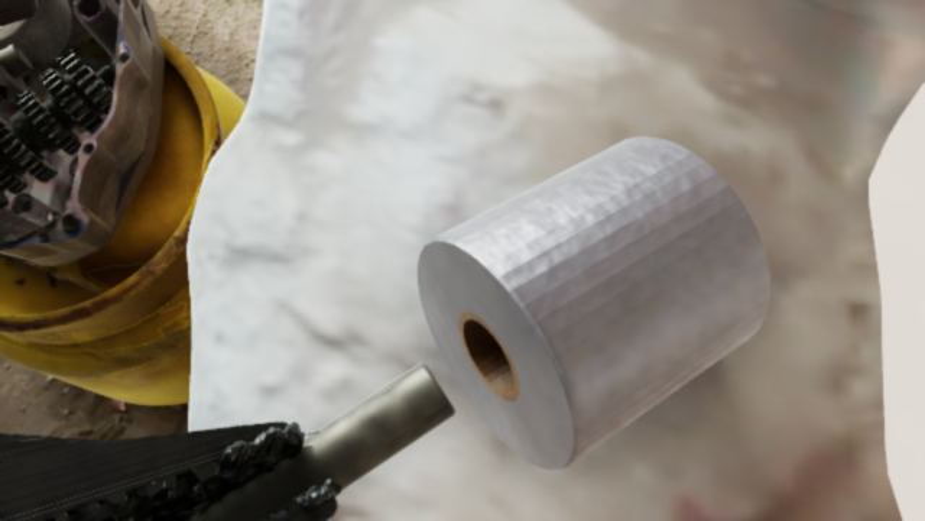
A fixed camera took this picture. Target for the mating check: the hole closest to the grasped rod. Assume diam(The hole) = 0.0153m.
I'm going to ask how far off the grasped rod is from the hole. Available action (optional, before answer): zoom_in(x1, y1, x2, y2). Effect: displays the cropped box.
zoom_in(240, 141, 620, 521)
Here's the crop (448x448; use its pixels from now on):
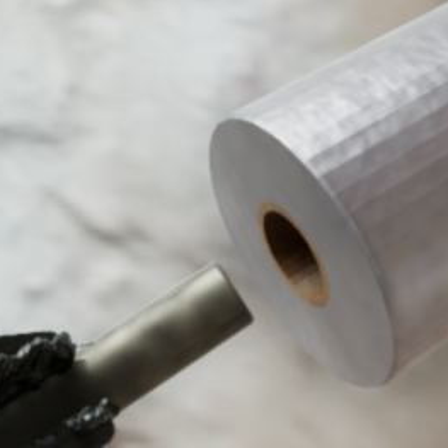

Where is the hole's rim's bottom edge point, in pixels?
[318, 298]

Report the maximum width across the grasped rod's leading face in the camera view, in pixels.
73 px

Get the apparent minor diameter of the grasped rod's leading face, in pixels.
1 px

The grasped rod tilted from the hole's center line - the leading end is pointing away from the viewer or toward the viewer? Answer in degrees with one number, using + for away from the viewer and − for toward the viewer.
-17

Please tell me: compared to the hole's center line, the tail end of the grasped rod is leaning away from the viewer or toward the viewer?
Away

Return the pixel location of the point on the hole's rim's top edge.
[266, 212]

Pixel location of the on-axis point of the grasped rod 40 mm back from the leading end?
[4, 443]

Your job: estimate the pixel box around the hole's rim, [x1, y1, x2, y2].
[263, 211, 323, 298]

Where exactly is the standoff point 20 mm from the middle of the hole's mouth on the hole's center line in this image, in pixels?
[183, 320]

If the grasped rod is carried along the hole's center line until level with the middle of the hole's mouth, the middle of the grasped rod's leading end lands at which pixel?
[293, 255]

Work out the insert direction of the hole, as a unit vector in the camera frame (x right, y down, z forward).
[0.81, -0.43, 0.39]

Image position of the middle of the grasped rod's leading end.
[236, 289]

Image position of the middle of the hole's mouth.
[292, 255]

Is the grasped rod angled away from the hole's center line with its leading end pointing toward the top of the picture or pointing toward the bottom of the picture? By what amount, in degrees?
Up, 2°

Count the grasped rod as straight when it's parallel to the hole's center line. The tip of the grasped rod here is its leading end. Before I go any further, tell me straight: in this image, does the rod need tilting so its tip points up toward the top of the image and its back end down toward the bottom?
No

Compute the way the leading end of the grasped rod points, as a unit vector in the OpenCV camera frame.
[0.83, -0.54, 0.12]
